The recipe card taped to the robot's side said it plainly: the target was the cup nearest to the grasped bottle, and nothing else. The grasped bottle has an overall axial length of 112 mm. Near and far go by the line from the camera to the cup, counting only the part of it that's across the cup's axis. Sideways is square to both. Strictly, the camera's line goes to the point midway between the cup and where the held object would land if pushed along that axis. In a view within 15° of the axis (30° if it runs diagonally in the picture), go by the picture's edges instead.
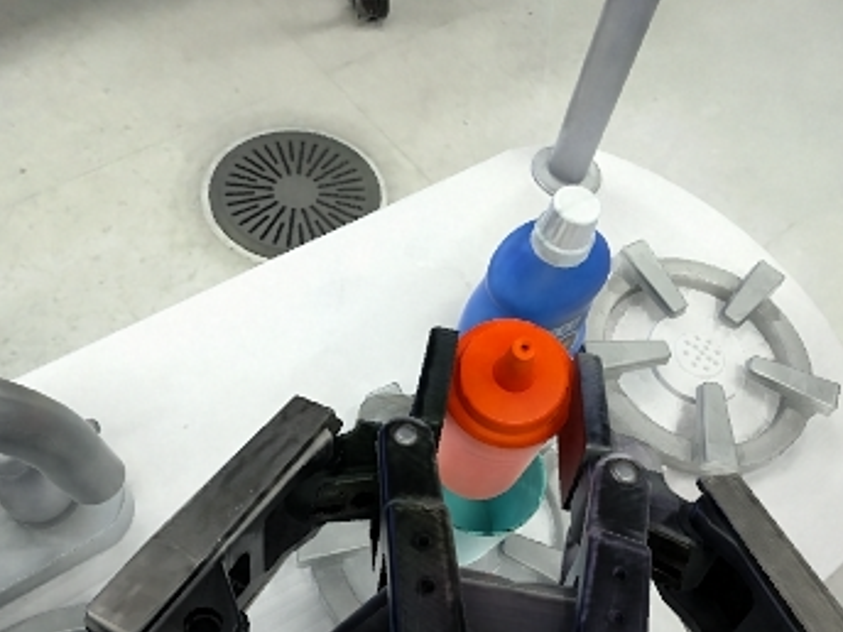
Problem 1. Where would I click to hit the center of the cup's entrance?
[482, 472]
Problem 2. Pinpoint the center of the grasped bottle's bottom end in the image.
[477, 452]
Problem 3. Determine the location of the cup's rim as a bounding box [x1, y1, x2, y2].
[421, 416, 543, 532]
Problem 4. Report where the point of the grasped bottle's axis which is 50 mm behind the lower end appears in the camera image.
[493, 417]
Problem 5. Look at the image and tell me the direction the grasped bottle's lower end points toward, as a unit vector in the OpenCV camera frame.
[-0.05, 0.30, 0.95]
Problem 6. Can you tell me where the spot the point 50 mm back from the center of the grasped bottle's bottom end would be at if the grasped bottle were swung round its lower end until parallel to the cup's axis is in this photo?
[506, 390]
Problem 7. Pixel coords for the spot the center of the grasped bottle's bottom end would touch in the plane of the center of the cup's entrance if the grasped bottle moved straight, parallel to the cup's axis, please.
[473, 460]
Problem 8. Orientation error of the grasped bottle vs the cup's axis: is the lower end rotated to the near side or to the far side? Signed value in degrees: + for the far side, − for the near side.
11.5
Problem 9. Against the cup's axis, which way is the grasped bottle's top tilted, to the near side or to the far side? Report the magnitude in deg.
near side, 11.5°
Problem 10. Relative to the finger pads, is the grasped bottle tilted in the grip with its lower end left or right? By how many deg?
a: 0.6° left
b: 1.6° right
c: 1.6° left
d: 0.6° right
b
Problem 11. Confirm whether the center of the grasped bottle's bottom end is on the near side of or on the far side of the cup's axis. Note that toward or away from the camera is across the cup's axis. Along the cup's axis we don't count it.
far side
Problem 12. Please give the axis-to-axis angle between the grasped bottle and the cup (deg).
11.5°
